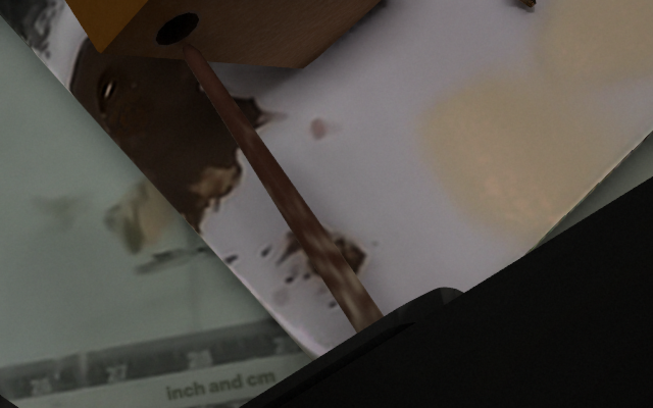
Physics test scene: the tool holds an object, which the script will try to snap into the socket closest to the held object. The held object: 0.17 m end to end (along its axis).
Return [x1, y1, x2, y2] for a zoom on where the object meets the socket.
[100, 0, 340, 240]
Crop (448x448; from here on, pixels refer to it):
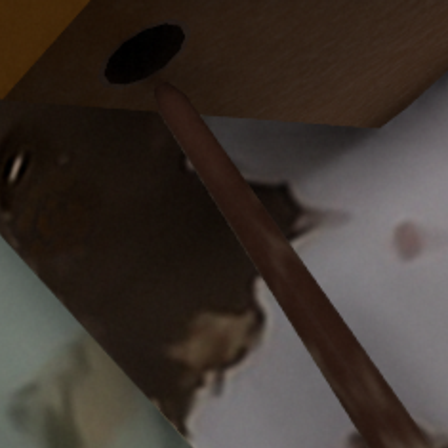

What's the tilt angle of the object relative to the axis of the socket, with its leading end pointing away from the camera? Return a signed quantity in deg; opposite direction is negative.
-4

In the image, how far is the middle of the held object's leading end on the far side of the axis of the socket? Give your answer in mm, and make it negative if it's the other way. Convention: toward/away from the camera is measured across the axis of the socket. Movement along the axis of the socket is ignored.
6

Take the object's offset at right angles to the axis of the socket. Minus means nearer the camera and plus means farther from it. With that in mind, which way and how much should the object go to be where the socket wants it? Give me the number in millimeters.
-6 mm
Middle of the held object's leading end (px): (161, 86)
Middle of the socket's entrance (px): (144, 54)
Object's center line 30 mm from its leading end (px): (330, 342)
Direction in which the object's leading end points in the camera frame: [-0.55, -0.83, 0.07]
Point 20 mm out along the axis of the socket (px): (259, 227)

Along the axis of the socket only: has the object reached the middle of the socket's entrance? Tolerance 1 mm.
Yes
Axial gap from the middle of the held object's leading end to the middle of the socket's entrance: 1 mm
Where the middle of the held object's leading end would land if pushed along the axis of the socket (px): (156, 80)
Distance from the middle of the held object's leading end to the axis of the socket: 6 mm
